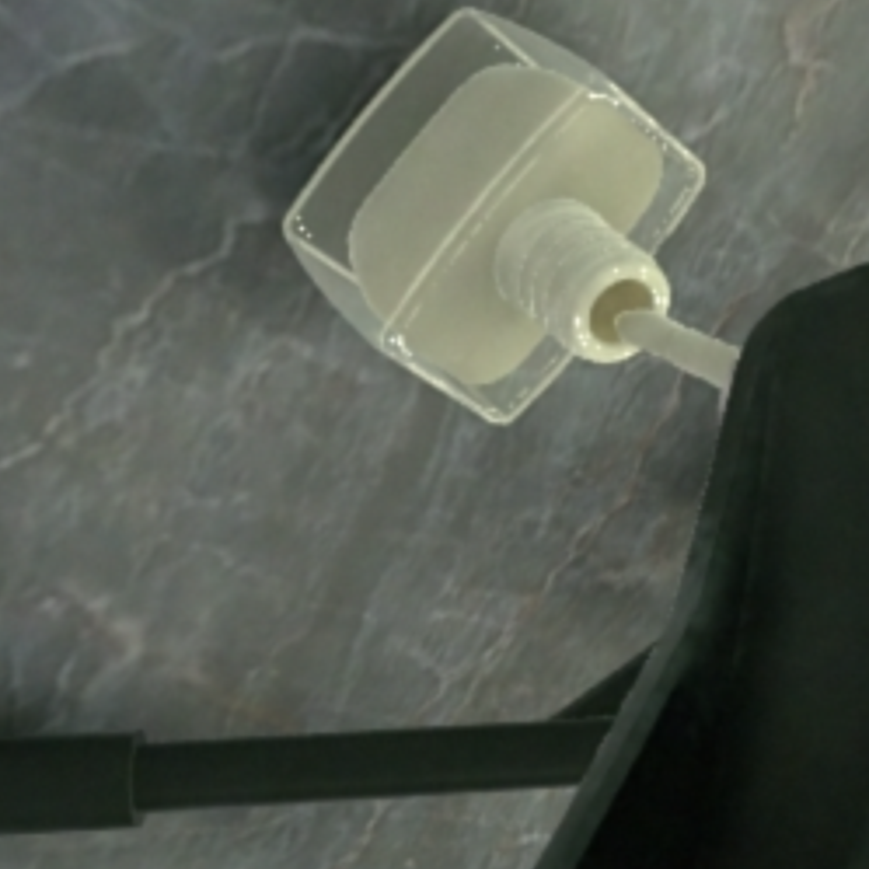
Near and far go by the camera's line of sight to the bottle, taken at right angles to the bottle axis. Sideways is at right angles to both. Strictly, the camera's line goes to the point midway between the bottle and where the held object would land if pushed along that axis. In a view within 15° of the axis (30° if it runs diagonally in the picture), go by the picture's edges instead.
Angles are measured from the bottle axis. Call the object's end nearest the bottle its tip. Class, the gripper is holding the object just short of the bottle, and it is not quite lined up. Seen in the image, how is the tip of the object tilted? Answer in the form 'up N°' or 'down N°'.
down 7°
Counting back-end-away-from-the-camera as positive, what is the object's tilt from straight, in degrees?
-6 degrees
